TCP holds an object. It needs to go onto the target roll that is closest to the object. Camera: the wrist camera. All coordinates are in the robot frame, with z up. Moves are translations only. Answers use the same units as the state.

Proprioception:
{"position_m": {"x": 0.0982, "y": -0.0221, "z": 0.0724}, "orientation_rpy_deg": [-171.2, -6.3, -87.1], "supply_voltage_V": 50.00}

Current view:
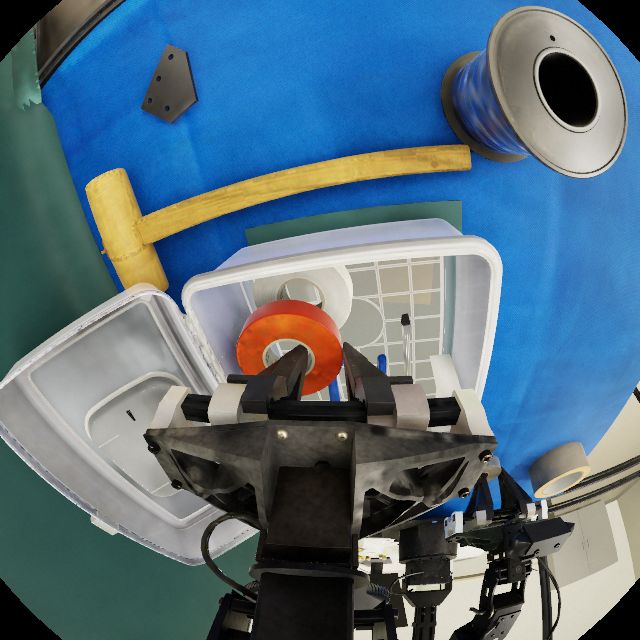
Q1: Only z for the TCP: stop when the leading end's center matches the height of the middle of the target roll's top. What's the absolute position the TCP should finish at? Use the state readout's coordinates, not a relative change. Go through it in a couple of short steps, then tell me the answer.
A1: Now at {"x": 0.0982, "y": -0.0221, "z": 0.0724}
Move by {"x": 0.0000, "y": 0.0000, "z": -0.0177}
x: 0.0982 + 0.0000 = 0.0982
y: -0.0221 + 0.0000 = -0.0221
z: 0.0724 - 0.0177 = 0.0547
Answer: {"x": 0.0982, "y": -0.0221, "z": 0.0547}

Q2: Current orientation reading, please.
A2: [-171.2, -6.3, -87.1]
